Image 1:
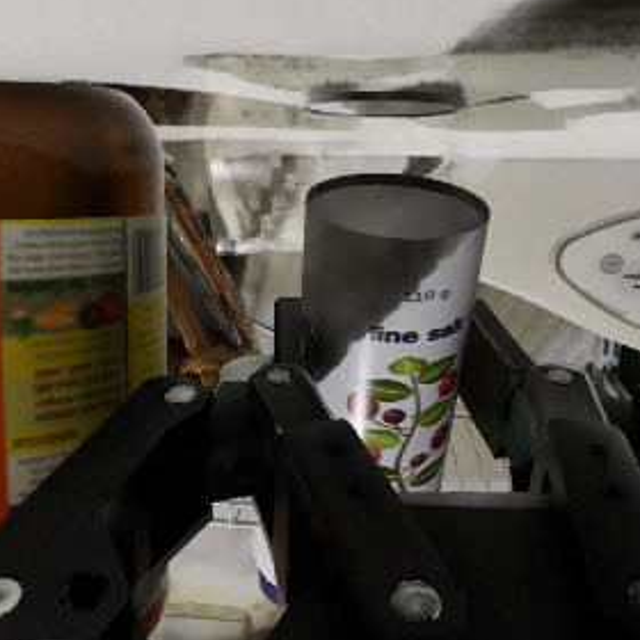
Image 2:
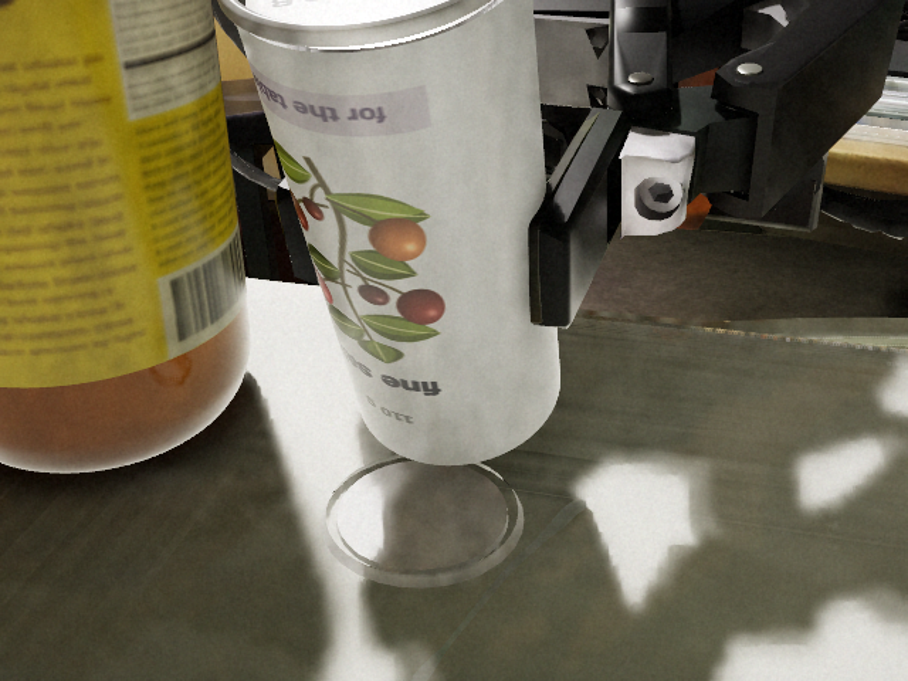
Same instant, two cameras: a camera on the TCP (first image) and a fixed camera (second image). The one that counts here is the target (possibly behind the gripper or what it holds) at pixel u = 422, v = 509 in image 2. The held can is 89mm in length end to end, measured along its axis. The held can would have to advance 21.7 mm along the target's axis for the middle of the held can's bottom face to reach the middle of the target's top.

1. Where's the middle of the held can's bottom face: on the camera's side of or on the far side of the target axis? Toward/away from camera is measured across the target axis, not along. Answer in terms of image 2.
Far side

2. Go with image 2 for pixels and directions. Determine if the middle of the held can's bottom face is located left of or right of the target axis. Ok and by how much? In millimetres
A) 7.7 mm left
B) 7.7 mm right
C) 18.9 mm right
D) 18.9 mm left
B

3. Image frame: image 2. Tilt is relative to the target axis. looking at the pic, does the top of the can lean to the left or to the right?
left

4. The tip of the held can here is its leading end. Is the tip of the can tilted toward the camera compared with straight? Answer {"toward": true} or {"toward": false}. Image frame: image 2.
{"toward": false}

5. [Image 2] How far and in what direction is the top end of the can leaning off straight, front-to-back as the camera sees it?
17.8° toward the camera

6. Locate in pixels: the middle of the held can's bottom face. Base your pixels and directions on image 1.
[396, 202]

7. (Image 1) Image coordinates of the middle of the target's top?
[379, 108]

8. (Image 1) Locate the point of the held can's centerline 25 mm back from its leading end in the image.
[385, 300]

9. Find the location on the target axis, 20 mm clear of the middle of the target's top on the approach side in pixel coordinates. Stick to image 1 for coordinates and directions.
[376, 193]

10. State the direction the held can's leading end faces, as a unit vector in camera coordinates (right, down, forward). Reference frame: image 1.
[0.02, -0.89, -0.45]

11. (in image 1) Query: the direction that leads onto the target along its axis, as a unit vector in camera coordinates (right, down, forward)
[0.02, -0.99, -0.14]

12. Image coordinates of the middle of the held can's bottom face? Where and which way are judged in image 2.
[458, 381]

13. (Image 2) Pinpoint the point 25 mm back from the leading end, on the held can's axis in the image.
[441, 292]

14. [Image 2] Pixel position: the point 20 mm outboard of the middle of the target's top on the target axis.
[419, 425]

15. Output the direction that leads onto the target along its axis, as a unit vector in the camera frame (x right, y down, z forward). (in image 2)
[0.01, 0.87, 0.49]

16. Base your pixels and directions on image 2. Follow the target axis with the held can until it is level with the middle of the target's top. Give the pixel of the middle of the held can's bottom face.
[459, 470]

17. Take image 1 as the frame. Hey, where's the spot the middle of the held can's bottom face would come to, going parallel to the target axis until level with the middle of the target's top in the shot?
[401, 102]
